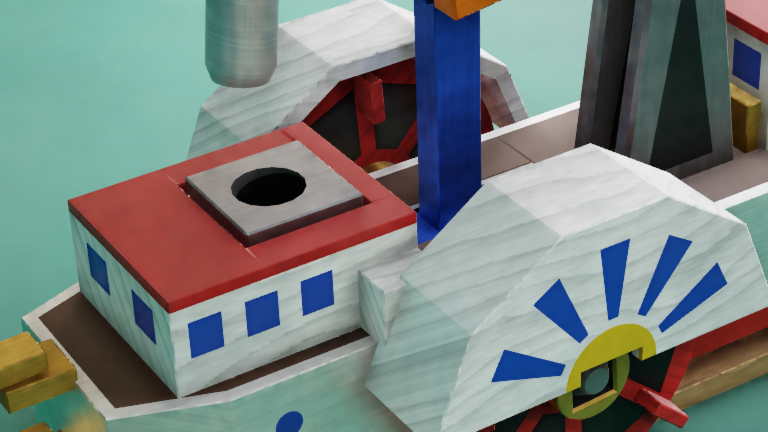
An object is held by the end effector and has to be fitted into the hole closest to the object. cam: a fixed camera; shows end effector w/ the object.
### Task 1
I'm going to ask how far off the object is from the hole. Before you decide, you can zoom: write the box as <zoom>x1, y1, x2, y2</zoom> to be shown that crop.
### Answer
<zoom>70, 0, 400, 330</zoom>
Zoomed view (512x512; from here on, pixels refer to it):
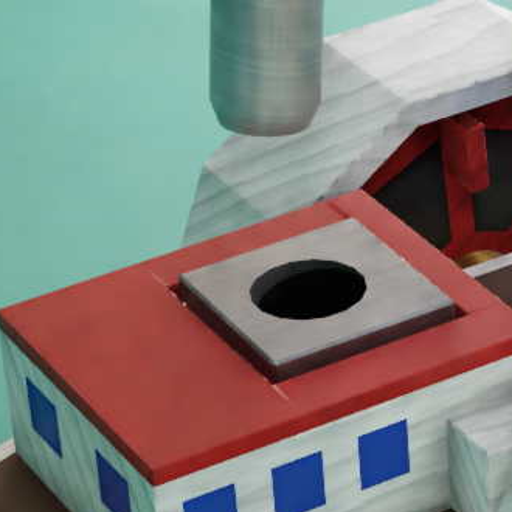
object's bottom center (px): [264, 121]
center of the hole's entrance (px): [308, 289]
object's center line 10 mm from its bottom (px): [266, 45]
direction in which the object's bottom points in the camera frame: [-0.05, 0.92, 0.38]
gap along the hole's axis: 19.8 mm
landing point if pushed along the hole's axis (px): [276, 257]
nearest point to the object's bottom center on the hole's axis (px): [297, 151]
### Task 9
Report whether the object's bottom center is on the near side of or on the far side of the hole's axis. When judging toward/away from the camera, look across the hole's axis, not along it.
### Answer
far side
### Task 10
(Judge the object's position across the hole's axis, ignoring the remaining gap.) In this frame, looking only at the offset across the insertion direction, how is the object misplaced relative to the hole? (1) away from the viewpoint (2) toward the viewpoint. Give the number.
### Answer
1
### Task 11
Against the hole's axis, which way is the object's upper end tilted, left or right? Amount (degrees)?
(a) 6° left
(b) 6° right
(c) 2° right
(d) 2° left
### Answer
b
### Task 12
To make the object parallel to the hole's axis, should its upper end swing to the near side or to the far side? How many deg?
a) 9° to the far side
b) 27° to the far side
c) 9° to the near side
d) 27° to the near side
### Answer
c
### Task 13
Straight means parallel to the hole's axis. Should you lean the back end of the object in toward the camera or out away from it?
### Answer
toward
